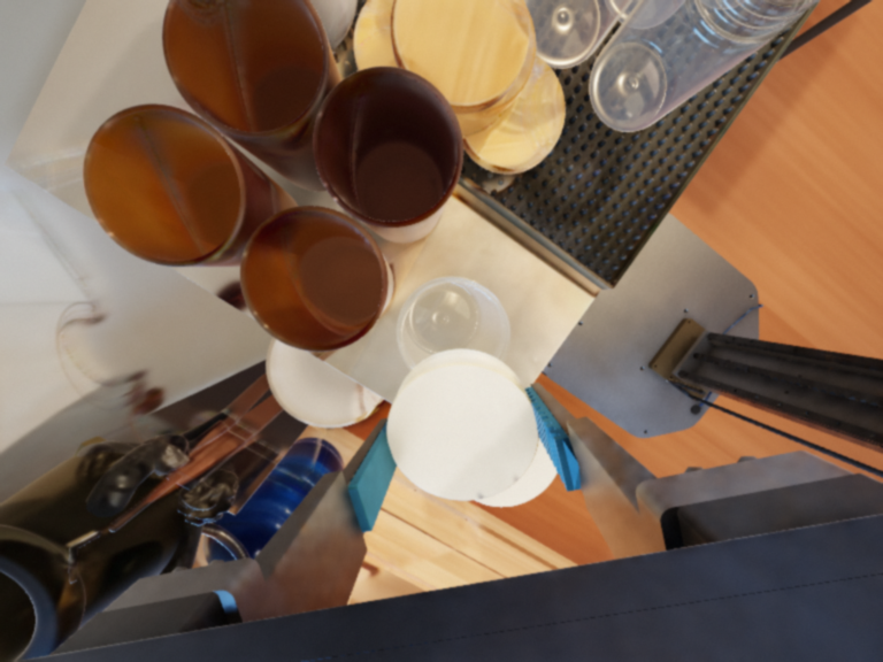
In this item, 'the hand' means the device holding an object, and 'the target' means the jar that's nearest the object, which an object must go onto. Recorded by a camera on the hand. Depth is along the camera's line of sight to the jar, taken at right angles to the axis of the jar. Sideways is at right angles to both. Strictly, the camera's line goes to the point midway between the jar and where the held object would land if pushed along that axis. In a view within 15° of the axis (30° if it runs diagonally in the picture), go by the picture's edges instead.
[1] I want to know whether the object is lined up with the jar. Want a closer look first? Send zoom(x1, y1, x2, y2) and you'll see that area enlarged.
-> zoom(260, 200, 670, 610)
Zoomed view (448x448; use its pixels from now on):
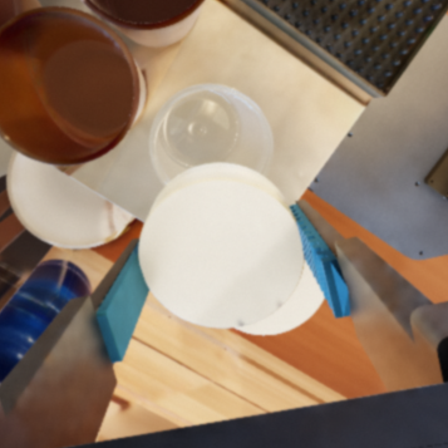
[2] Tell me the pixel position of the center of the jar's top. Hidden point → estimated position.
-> (213, 150)
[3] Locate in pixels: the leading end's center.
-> (219, 231)
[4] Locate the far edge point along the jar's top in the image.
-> (235, 205)
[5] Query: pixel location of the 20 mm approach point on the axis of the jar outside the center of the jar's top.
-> (219, 159)
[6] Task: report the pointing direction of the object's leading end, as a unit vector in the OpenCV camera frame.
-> [0.05, -0.21, 0.98]
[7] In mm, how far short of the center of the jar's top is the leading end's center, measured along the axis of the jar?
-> Unclear from nearly end-on: probably 2 to 18 mm. A side view would help.
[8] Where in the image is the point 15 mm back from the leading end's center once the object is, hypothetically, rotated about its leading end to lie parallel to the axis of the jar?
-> (224, 247)
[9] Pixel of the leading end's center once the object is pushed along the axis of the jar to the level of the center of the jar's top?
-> (216, 219)
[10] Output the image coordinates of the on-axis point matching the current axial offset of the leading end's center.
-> (217, 156)
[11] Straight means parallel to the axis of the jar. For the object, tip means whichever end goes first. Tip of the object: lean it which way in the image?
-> Left
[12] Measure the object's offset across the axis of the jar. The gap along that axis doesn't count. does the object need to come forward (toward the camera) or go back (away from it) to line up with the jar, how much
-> forward, 31 mm
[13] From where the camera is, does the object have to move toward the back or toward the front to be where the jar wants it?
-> front
